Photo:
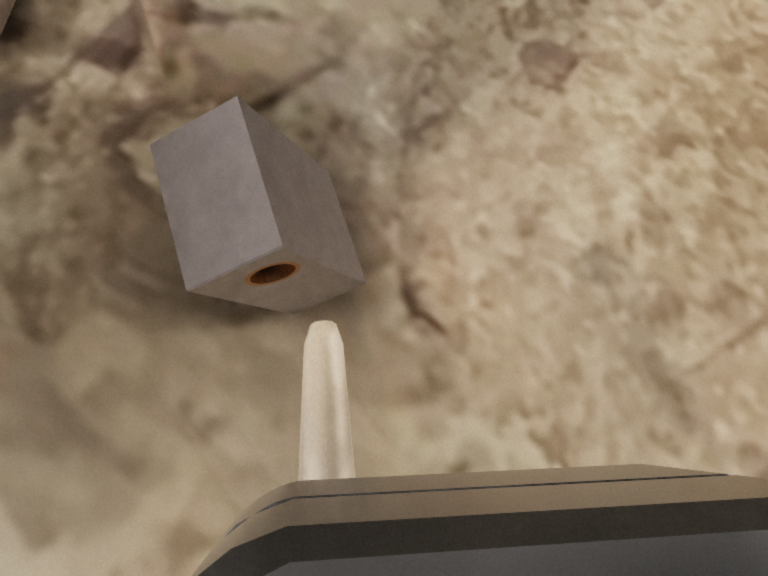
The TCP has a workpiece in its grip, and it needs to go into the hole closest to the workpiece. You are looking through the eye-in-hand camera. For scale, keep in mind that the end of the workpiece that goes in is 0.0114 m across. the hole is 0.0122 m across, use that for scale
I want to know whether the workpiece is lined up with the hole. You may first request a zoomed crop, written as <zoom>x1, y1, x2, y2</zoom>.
<zoom>150, 180, 500, 530</zoom>
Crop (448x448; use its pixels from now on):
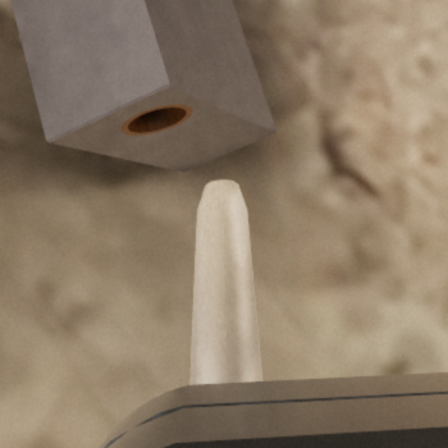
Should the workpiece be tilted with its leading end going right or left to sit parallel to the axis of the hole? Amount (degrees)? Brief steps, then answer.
Leading end at [221, 182]
20 mm back along its center line: [223, 290]
If it were straight, that would be at [253, 285]
The difference has a component of 30.6 px left
At about 5.59 px/mm, that's 30.6 / 5.59 = 5.5 mm
Its back end leans asin(5.5 / 20) = 16° that way, so its leading end points right
=> 16° left
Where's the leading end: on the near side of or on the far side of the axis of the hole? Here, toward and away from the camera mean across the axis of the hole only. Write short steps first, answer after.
Leading end at [221, 182], hole at [157, 120]
Gap along the axis ≈ 18.5 mm
Pushed straight in, it lands at [194, 94]
Its miss has a component of 14.9 px to the near side
Scale that way ≈ 1.71 px/mm
Offset = 14.9 / 1.71 = 8.7 mm
=> Near side
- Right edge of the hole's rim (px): [186, 111]
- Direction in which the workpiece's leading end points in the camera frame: [-0.05, -0.96, 0.28]
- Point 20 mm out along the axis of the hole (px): [184, 212]
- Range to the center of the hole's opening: 14.9 cm
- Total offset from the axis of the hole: 12.1 mm
